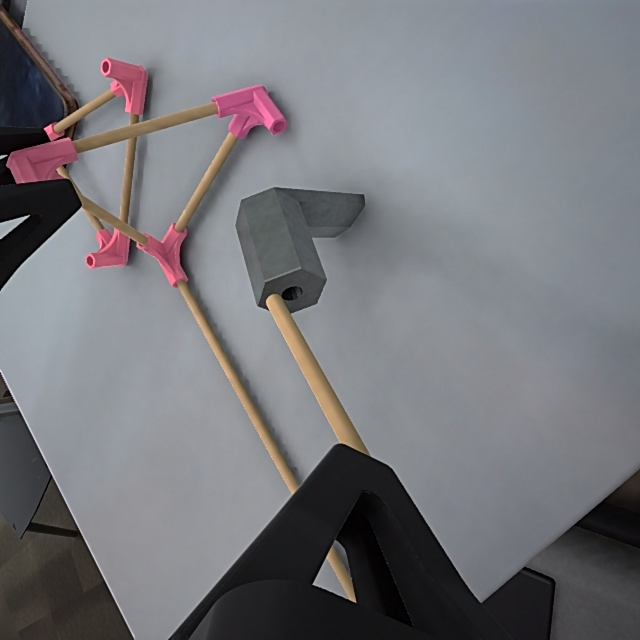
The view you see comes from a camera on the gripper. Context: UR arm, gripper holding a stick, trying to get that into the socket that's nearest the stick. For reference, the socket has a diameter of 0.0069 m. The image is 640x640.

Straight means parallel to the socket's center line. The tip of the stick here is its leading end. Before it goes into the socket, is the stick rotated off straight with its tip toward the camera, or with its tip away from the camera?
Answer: It's rotated with its tip away from the camera.
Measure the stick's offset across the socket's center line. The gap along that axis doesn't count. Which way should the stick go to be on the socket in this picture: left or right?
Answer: right
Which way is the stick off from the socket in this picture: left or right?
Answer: left
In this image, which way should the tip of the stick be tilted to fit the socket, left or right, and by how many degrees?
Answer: Right, 8.8 degrees
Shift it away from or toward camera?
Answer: Away
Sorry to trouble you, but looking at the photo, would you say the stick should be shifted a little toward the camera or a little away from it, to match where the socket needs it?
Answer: away
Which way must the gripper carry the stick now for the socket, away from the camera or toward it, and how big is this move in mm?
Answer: Away from the camera, 7 mm.
